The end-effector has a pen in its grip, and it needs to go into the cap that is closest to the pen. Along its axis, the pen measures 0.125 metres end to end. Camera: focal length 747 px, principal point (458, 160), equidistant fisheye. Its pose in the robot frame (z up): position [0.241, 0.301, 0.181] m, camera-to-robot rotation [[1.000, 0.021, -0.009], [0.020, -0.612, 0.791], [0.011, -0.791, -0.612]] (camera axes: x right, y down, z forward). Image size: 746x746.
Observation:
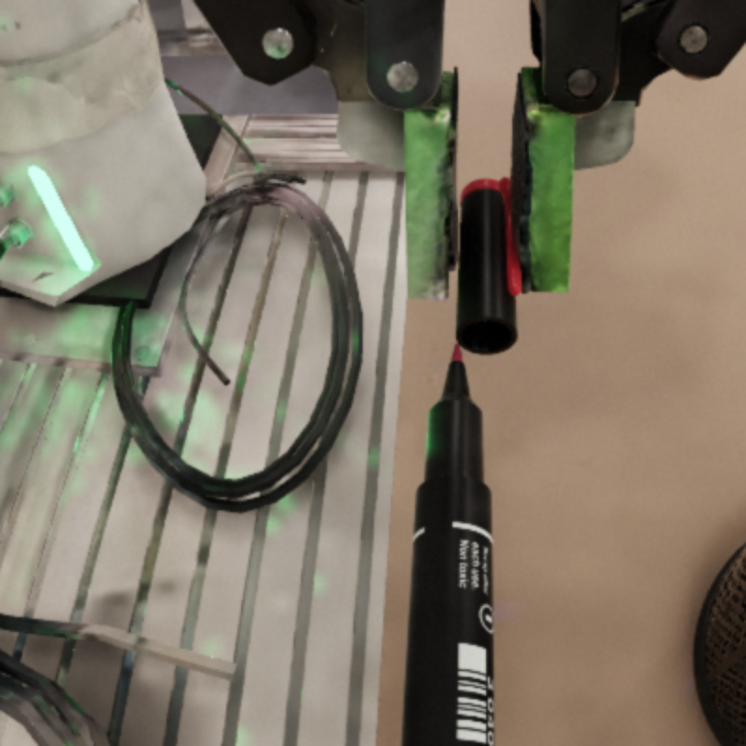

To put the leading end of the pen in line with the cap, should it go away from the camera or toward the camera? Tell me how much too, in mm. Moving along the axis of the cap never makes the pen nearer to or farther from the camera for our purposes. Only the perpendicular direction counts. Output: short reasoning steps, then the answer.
Leading end at (457, 344), cap at (486, 336)
Gap along the axis ≈ 2.2 mm
Pushed straight in, it lands at (457, 334)
Its miss has a component of 1.6 px toward the camera
Scale that way ≈ 3.54 px/mm
Offset = 1.6 / 3.54 = 0.5 mm
=> 0.5 mm away
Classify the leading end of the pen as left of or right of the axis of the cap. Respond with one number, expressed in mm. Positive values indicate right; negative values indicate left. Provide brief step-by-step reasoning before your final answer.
Leading end at (457, 344), cap at (486, 336)
Gap along the axis ≈ 2.2 mm
Pushed straight in, it lands at (457, 334)
Its miss has a component of 29.0 px left
Scale that way ≈ 5.76 px/mm
Offset = 29.0 / 5.76 = 5.0 mm
=> -5.0
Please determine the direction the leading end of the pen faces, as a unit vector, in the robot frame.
[0.00, 0.99, -0.11]
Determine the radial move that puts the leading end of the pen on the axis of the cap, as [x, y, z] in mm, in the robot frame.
[5.0, 0.0, -0.4]
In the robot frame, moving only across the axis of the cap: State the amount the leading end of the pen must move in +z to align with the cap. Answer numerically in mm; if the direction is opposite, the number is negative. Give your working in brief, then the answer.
Move right ≈ 5.0 mm, along [1.00, 0.00, 0.02]
Move away from the camera ≈ 0.4 mm, along [0.02, 0.01, -1.00]
z: 5.0 × 0.02 + 0.4 × -1.0 = -0.3 mm
=> -0.3
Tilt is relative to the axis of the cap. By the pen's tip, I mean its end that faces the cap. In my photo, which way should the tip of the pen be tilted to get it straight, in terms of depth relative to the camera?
Toward the camera
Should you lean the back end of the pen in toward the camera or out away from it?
away
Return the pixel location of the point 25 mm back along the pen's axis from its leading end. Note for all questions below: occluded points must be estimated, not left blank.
(454, 462)
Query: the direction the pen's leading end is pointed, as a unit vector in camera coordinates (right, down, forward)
[0.01, -0.52, 0.86]
